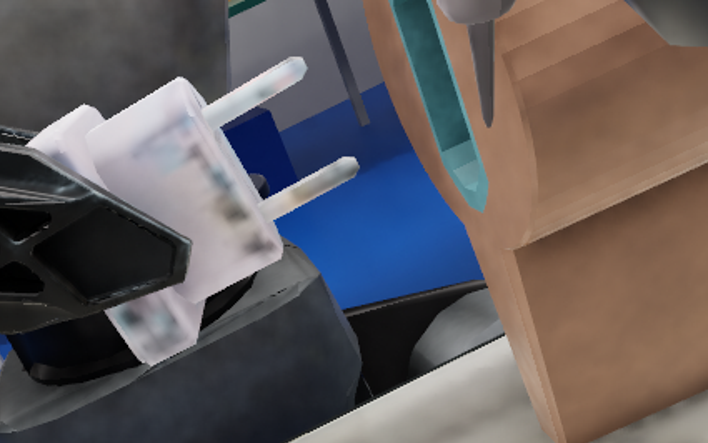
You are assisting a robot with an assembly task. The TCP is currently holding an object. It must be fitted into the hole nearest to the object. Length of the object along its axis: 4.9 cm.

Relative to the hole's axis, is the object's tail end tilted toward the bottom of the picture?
Yes
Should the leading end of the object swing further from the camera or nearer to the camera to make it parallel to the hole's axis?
Further
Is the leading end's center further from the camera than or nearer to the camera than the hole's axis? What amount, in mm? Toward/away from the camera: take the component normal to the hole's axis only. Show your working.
Leading end at (331, 114), hole at (435, 84)
Gap along the axis ≈ 15.1 mm
Pushed straight in, it lands at (414, 75)
Its miss has a component of 16.5 px further from the camera
Scale that way ≈ 1.89 px/mm
Offset = 16.5 / 1.89 = 8.7 mm
Answer: 8.7 mm further
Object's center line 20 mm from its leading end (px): (228, 172)
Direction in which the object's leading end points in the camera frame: [0.86, -0.43, -0.27]
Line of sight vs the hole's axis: 73°
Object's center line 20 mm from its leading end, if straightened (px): (222, 164)
